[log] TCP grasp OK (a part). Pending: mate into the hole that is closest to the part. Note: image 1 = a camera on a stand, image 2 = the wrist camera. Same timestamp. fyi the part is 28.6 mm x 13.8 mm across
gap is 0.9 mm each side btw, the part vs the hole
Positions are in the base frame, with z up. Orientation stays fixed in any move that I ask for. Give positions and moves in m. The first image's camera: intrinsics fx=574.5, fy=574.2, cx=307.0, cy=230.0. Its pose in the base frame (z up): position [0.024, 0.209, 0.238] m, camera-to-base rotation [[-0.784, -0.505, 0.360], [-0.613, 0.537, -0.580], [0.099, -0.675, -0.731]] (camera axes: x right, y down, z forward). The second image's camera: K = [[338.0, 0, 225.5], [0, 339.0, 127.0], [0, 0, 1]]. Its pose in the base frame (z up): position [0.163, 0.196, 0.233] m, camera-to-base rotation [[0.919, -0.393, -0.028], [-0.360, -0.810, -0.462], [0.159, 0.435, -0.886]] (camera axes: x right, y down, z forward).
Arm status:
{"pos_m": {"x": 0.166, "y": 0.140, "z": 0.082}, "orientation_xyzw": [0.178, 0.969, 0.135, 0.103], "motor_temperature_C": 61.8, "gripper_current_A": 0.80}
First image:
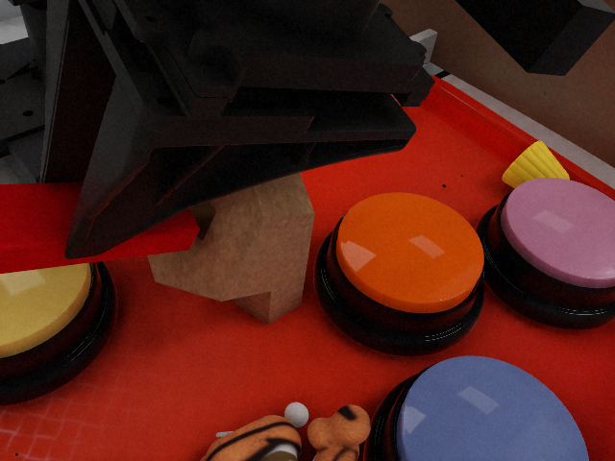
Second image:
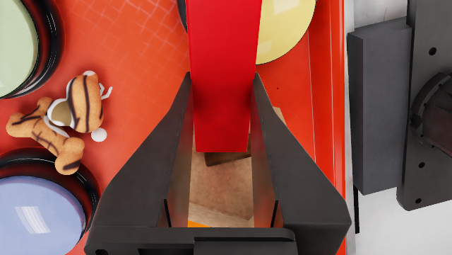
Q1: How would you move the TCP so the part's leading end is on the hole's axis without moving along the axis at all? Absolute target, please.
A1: {"x": 0.170, "y": 0.138, "z": 0.083}

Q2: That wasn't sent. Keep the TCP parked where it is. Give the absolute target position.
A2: {"x": 0.166, "y": 0.140, "z": 0.082}

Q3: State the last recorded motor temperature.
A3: 61.8 C
